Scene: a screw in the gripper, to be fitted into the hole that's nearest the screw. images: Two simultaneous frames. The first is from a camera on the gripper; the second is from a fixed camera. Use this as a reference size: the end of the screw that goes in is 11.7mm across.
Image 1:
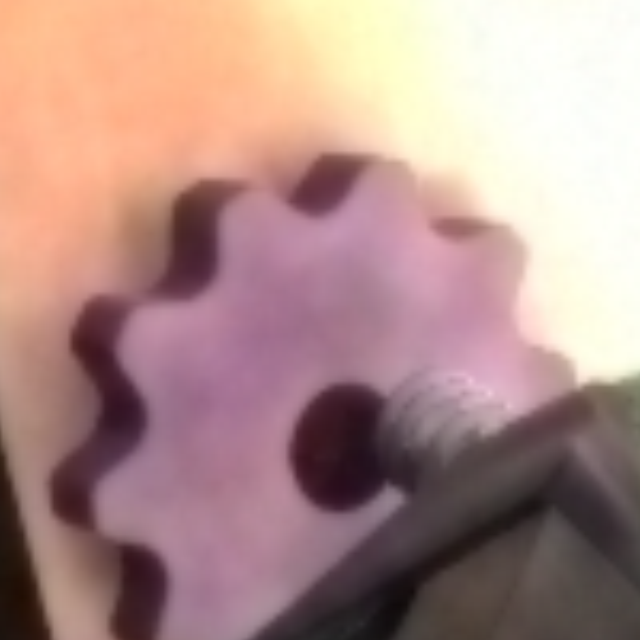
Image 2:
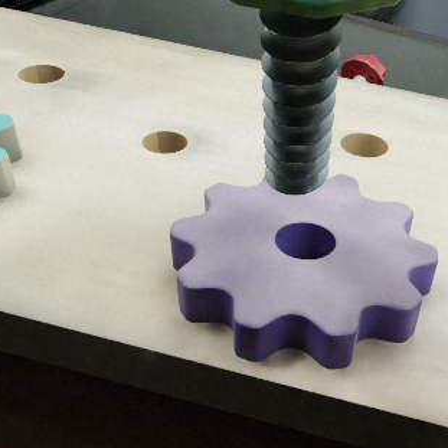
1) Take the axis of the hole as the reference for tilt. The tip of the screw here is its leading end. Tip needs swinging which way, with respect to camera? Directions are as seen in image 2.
Toward the camera.

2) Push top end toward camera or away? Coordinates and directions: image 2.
away

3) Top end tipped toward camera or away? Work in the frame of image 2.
toward

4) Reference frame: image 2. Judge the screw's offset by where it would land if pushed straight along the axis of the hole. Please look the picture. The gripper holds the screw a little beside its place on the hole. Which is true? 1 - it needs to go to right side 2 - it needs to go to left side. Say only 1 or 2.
1

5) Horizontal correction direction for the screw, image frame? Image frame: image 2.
right

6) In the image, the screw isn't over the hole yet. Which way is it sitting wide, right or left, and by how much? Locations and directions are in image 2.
Left, 3.1 mm

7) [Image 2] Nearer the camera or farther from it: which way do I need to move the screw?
Nearer the camera.
